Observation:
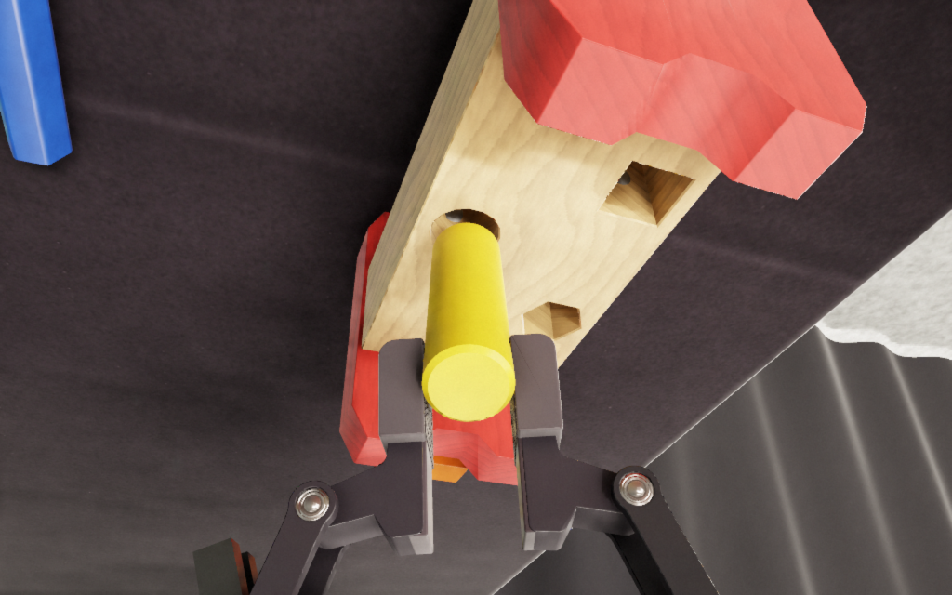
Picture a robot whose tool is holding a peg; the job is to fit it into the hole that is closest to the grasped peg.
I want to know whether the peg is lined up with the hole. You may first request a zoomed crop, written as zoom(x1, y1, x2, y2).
zoom(310, 170, 690, 550)
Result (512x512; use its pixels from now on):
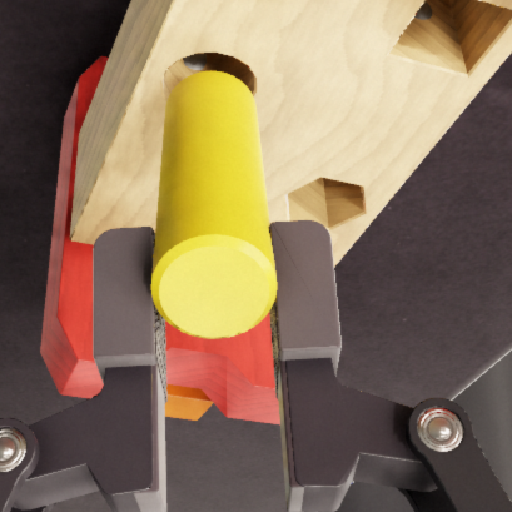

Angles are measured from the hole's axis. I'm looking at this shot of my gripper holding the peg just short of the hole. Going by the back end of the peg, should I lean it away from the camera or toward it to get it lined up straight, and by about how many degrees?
Away from the camera, 24°

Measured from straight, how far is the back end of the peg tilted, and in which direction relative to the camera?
24°, toward the camera
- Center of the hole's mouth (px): [208, 87]
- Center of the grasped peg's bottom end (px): [210, 111]
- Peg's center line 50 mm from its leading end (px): [213, 274]
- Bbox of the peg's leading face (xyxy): [165, 68, 256, 151]
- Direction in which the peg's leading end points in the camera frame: [-0.02, -0.47, 0.88]
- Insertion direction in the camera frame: [-0.02, -0.78, 0.62]
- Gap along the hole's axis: 6 mm
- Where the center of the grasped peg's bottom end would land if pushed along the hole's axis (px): [210, 86]
